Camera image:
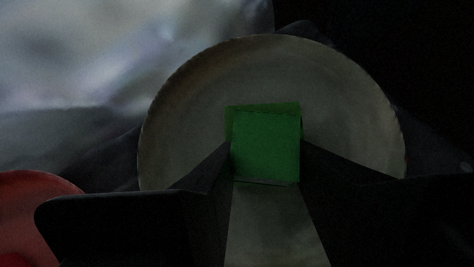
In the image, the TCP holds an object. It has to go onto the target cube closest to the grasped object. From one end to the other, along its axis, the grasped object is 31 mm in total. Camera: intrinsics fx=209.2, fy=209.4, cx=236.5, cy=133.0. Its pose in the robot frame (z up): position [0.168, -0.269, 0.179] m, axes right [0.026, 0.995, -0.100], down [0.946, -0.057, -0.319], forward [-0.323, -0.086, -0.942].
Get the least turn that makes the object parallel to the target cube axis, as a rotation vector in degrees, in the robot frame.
[4, -1, 0]
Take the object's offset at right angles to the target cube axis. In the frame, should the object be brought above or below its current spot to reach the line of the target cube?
Above
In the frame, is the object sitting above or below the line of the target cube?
Below
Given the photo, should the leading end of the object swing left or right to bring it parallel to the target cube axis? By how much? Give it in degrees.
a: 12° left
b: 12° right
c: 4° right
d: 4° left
c
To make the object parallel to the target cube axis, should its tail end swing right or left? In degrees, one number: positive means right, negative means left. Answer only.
-4
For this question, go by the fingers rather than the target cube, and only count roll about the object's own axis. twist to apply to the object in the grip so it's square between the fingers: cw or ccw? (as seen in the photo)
ccw
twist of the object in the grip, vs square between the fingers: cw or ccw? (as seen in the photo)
cw
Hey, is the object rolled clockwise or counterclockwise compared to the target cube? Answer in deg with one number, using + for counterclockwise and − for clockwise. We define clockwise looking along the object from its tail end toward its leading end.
-8
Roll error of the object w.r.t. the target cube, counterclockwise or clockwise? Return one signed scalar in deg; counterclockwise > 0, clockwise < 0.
-8
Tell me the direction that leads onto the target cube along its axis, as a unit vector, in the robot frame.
[0.00, 0.00, -1.00]
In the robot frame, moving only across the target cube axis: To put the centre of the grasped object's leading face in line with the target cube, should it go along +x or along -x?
-x
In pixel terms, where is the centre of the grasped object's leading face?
(260, 157)
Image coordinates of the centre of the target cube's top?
(263, 139)
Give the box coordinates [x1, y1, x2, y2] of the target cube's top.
[224, 100, 310, 181]
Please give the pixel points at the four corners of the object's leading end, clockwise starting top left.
(237, 130), (288, 134), (286, 187), (231, 181)
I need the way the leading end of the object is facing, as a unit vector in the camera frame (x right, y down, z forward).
[0.03, 0.31, 0.95]
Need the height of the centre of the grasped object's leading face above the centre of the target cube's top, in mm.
3.6 mm
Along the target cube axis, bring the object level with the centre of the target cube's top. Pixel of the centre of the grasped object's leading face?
(260, 158)
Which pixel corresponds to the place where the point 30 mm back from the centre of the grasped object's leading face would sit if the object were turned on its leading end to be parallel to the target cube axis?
(260, 143)
